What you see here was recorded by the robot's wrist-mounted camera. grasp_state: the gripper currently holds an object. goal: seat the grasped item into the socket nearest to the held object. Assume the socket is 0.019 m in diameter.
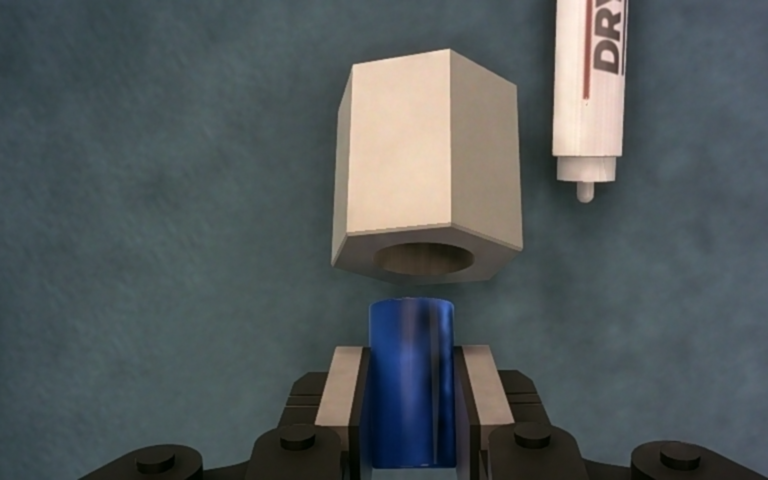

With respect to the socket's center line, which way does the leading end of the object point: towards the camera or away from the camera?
towards
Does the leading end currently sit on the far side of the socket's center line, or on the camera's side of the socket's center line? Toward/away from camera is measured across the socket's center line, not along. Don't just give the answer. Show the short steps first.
Leading end at (411, 305), socket at (423, 259)
Gap along the axis ≈ 6.1 mm
Pushed straight in, it lands at (411, 275)
Its miss has a component of 15.9 px away from the camera
Scale that way ≈ 1.62 px/mm
Offset = 15.9 / 1.62 = 9.8 mm
Answer: far side
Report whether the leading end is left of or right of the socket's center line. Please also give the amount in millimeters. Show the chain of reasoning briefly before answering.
Leading end at (411, 305), socket at (423, 259)
Gap along the axis ≈ 6.1 mm
Pushed straight in, it lands at (411, 275)
Its miss has a component of 11.9 px left
Scale that way ≈ 5.29 px/mm
Offset = 11.9 / 5.29 = 2.2 mm
Answer: 2.2 mm left
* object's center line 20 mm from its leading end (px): (413, 411)
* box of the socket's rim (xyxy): [372, 242, 475, 275]
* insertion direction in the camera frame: [0.02, -0.94, 0.34]
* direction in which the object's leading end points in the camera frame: [-0.01, -0.96, 0.27]
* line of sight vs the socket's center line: 72°
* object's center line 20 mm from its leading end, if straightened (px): (410, 410)
